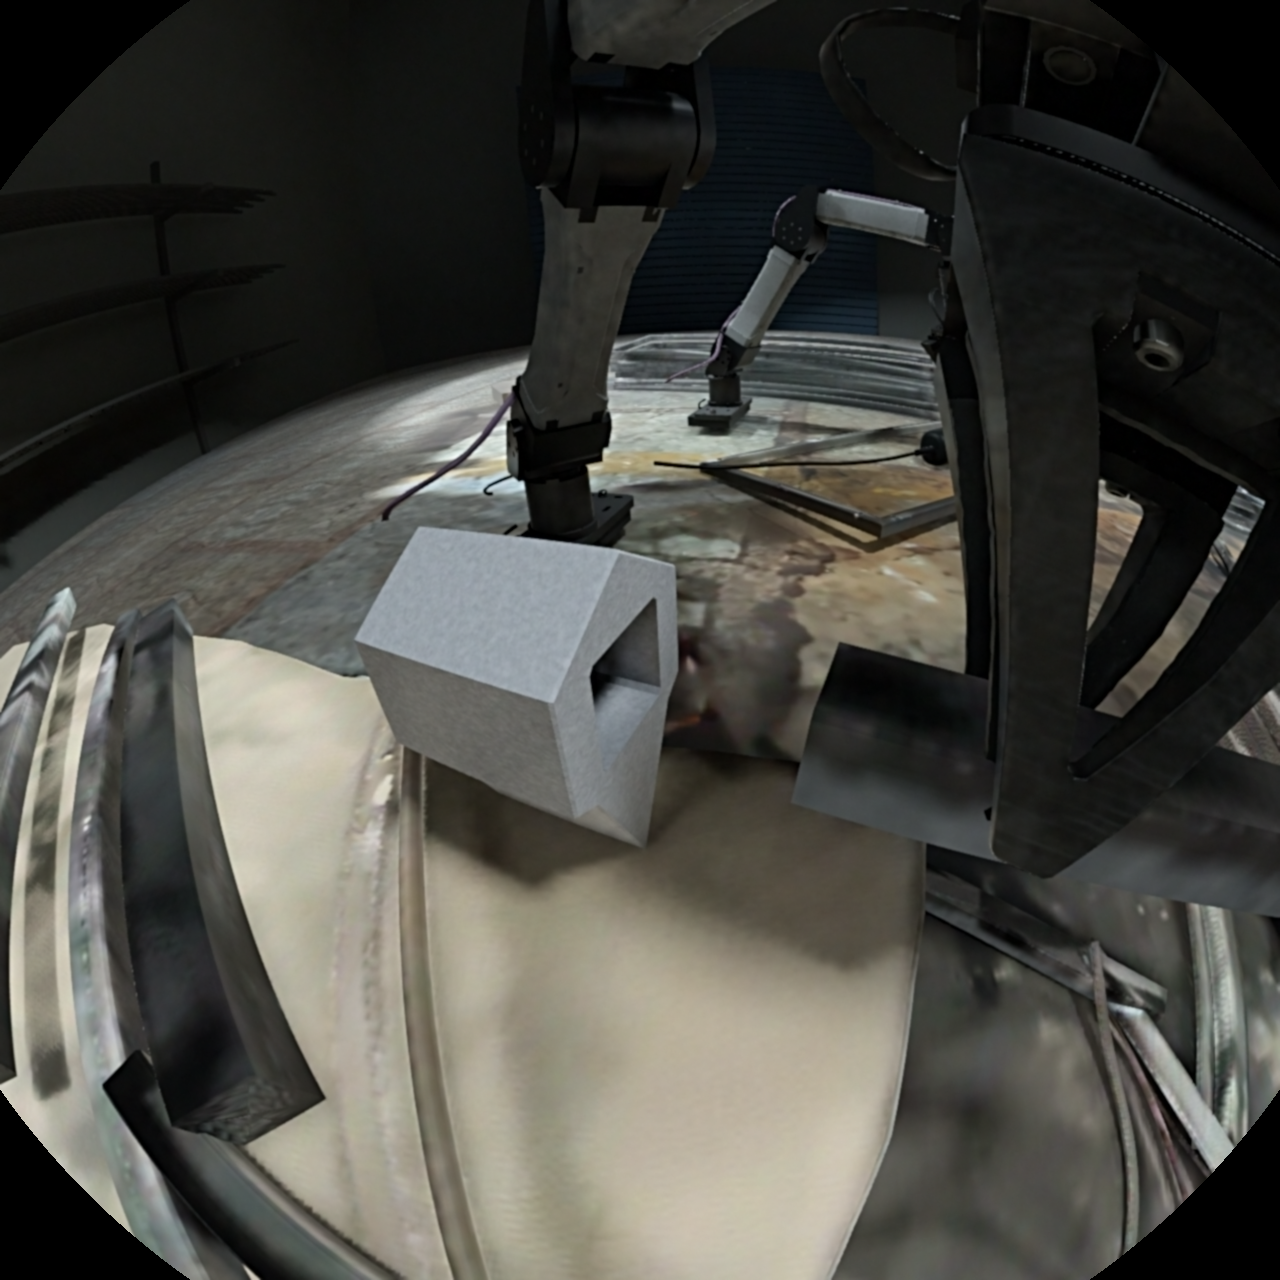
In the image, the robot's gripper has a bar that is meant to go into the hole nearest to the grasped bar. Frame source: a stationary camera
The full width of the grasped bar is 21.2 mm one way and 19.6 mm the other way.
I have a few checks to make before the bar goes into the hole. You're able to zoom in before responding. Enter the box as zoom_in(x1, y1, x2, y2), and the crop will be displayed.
zoom_in(450, 320, 1000, 870)
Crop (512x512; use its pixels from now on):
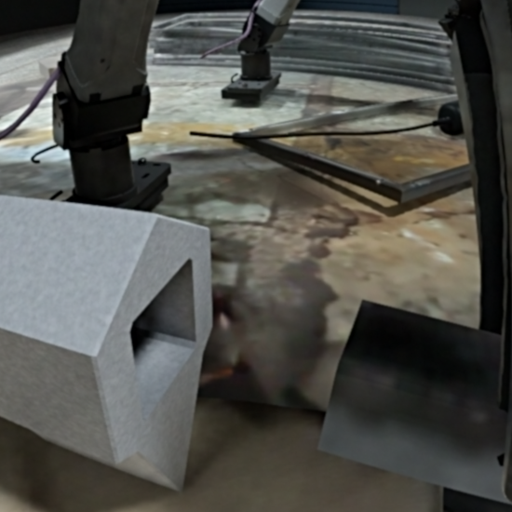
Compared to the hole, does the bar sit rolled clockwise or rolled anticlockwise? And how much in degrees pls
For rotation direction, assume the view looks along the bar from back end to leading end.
1° clockwise
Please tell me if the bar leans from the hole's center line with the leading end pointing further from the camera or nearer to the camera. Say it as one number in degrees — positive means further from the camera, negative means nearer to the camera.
1
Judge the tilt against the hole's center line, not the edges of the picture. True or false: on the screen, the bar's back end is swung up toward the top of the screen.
False
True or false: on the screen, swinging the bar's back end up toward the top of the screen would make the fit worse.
False
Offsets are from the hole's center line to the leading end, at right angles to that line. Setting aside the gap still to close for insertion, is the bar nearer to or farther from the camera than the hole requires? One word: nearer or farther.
farther
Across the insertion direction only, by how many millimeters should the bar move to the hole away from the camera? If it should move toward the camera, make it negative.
-6.9 mm
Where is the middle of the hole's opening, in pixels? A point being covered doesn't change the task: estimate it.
[168, 337]
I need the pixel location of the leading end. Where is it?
[341, 373]
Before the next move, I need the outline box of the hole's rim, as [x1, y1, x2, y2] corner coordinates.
[128, 254, 196, 423]
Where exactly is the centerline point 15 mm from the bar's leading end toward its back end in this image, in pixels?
[423, 396]
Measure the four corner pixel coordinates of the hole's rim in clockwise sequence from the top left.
[191, 254], [196, 346], [143, 423], [128, 326]
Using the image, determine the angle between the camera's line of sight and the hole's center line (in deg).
67
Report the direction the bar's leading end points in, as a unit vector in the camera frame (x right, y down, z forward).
[-0.88, -0.24, 0.41]
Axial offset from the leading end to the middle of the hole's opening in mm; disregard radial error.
30.5 mm
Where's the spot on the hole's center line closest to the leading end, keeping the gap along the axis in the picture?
[338, 378]
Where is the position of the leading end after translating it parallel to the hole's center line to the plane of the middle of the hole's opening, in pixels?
[182, 336]
